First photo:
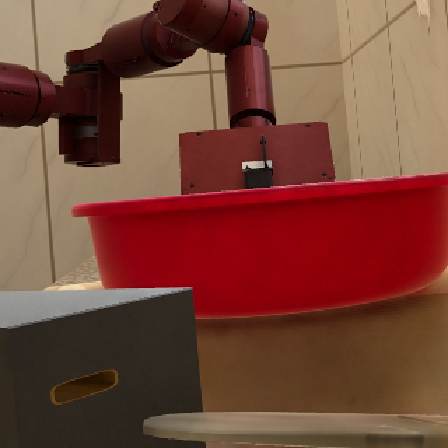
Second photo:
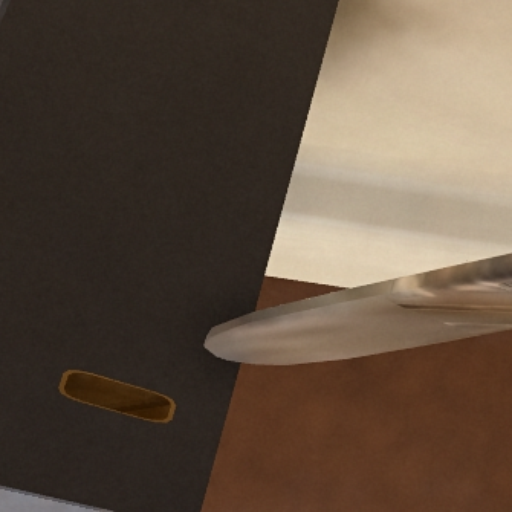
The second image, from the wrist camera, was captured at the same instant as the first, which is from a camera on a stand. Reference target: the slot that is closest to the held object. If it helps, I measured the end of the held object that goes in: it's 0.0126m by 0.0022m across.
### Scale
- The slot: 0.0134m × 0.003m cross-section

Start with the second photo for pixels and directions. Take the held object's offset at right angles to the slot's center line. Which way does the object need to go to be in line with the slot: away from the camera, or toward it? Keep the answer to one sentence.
It needs to go toward the camera.
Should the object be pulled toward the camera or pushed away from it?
pulled
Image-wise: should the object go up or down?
Down
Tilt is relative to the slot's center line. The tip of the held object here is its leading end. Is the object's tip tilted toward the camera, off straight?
No.
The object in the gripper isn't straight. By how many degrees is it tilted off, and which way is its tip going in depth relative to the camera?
3°, tip away from the camera
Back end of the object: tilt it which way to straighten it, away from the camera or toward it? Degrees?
Away from the camera, 3°
